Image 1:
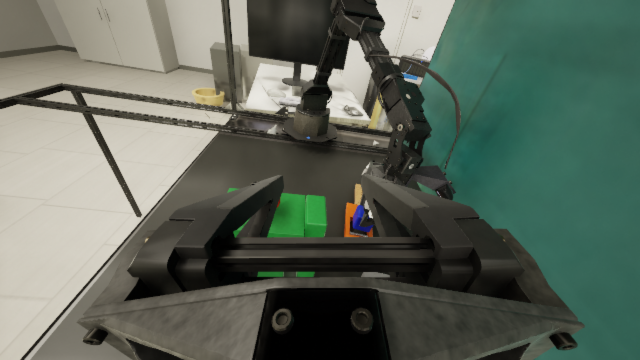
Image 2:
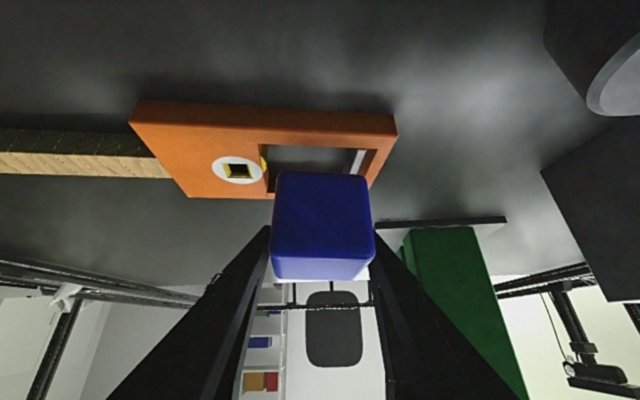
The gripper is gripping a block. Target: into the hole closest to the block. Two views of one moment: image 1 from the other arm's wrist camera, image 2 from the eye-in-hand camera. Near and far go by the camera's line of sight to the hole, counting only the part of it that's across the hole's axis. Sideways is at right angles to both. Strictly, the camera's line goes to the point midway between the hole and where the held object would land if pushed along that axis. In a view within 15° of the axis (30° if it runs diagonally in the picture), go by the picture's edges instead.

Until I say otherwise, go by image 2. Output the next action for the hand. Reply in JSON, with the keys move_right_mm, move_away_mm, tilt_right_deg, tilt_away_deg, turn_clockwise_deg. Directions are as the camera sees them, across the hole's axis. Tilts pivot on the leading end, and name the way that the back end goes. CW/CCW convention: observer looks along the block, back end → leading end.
{"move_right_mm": -2.3, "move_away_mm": 0.0, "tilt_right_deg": 1, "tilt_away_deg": 4, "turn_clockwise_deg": 0}
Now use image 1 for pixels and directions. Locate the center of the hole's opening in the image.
(359, 227)
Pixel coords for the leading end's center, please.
(360, 224)
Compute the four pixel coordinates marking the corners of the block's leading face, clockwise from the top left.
(352, 216), (368, 220), (368, 233), (352, 228)
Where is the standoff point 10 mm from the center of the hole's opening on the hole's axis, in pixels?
(360, 224)
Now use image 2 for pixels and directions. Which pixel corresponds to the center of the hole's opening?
(314, 173)
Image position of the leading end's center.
(319, 192)
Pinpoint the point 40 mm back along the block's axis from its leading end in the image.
(319, 270)
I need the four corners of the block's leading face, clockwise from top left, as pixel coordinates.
(279, 166), (366, 172), (349, 211), (282, 208)
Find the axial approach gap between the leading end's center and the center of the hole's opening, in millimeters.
11.4 mm
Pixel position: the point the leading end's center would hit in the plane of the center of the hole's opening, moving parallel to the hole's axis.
(318, 173)
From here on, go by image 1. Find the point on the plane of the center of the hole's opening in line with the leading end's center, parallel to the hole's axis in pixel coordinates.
(359, 227)
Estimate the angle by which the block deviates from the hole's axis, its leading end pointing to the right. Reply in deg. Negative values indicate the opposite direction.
-3.4
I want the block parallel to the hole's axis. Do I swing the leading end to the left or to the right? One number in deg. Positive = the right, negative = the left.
+3.4
